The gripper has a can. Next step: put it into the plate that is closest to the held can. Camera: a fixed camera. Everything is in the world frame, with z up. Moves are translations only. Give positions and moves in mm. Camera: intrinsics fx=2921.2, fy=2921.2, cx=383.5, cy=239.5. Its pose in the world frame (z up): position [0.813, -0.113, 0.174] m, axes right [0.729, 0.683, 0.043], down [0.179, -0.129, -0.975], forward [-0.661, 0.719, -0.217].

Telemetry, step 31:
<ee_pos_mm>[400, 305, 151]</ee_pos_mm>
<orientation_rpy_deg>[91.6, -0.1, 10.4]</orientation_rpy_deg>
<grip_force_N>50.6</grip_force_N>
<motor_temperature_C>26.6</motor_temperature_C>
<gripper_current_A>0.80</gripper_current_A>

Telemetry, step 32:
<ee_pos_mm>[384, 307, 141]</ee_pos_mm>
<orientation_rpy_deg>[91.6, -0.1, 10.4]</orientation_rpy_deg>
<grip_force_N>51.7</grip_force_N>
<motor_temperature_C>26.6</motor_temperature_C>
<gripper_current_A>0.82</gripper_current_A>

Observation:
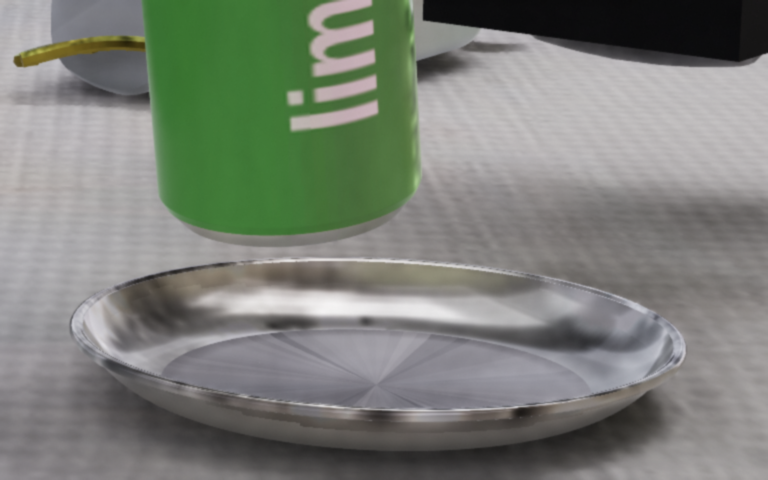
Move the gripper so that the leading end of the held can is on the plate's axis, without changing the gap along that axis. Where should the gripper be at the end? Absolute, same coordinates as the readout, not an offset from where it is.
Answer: [393, 327, 141]
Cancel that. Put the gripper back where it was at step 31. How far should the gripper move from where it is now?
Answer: [16, -2, 10]
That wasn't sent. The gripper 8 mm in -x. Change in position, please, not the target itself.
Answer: [-8, 0, 0]
